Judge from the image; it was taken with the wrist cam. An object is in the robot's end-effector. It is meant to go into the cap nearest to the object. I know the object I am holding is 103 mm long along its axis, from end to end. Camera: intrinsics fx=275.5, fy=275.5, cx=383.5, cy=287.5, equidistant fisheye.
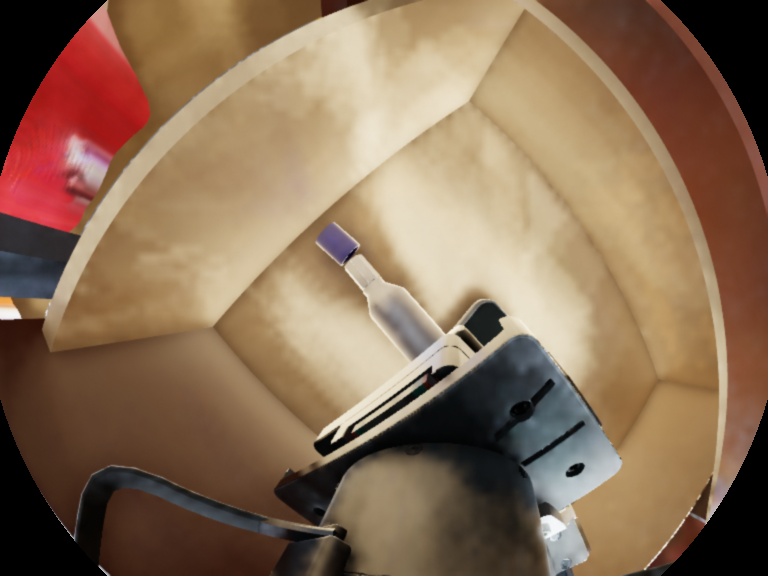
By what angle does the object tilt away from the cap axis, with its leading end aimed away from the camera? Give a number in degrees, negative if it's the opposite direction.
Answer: 15
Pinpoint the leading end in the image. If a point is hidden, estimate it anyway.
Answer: (353, 262)
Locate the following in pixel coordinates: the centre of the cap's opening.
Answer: (350, 255)
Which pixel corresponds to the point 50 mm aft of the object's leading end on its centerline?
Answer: (407, 324)
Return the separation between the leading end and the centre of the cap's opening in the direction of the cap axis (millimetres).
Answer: 4.8 mm
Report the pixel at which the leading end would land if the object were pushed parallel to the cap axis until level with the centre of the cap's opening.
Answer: (347, 256)
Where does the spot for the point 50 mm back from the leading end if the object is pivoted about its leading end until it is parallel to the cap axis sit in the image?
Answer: (414, 315)
